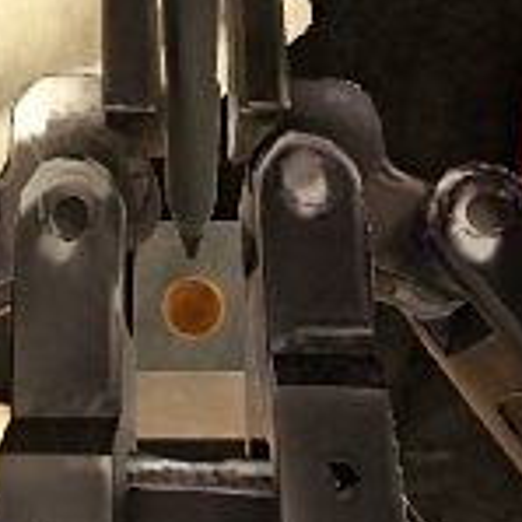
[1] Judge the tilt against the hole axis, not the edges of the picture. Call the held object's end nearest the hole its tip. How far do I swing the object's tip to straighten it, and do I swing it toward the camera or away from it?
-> 8°, away from the camera
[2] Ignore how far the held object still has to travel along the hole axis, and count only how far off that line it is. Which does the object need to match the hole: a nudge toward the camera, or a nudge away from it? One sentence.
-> It needs a nudge toward the camera.
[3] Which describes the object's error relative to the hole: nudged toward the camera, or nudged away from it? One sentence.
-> It's nudged away from the camera.
